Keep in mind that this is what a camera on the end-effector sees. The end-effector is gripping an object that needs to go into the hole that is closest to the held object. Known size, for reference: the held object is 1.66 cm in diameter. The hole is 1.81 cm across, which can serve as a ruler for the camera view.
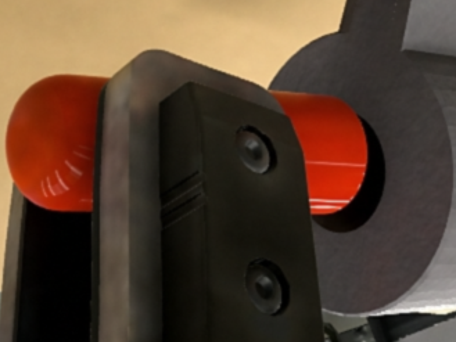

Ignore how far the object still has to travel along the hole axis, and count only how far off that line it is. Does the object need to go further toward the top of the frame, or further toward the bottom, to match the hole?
Further toward the bottom

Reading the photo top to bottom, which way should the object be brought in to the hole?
Toward the bottom

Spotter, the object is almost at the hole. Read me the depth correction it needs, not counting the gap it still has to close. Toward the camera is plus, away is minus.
-4 mm

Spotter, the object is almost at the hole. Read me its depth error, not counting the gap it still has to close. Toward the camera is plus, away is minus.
+4 mm

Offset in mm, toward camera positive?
4 mm
